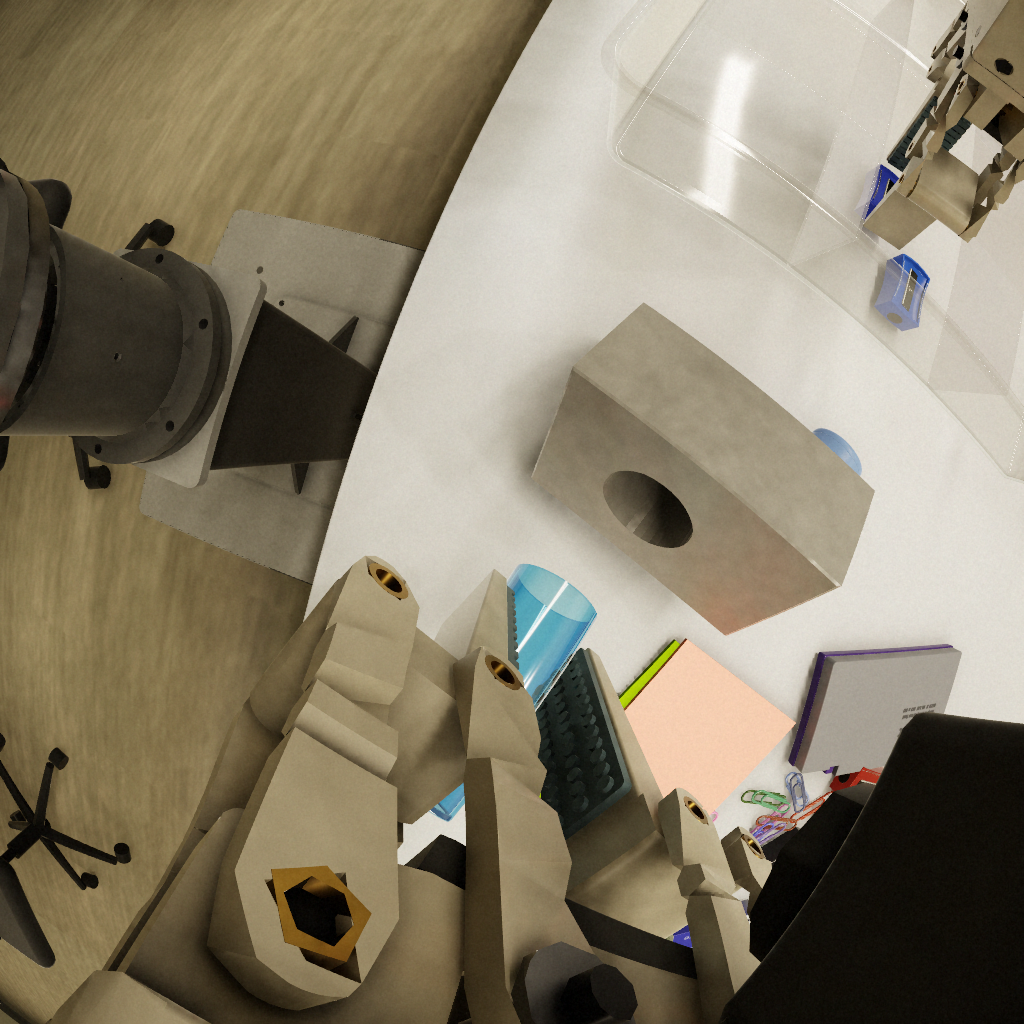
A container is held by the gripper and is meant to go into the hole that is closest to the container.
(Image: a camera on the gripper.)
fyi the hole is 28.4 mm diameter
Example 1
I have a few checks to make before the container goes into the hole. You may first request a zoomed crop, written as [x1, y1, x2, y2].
[500, 350, 820, 670]
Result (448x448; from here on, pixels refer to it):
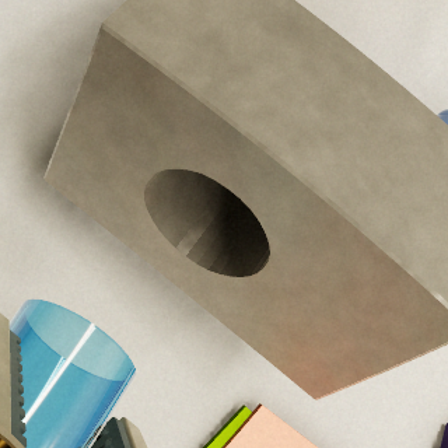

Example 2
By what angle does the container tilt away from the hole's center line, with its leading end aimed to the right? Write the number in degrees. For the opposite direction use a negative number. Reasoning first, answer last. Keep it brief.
Leading end at [77, 343]
10 mm back along its center line: [48, 385]
If it were straight, that would be at [44, 382]
The difference has a component of 4.7 px to the right
At about 5.43 px/mm, that's 4.7 / 5.43 = 0.9 mm
Its rear end leans asin(0.9 / 10) = 5° that way, so its leading end points to the left
Final answer: -5

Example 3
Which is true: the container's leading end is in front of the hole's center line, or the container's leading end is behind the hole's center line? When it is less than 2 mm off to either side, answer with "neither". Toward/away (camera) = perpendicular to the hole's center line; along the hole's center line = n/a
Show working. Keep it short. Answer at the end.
Leading end at [77, 343], hole at [205, 225]
Gap along the axis ≈ 32.4 mm
Pushed straight in, it lands at [170, 227]
Its miss has a component of 22.7 px away from the viewer
Scale that way ≈ 2.63 px/mm
Offset = 22.7 / 2.63 = 8.6 mm
Final answer: behind
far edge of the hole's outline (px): [181, 253]
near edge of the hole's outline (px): [232, 191]
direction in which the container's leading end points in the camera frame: [0.56, -0.72, 0.41]
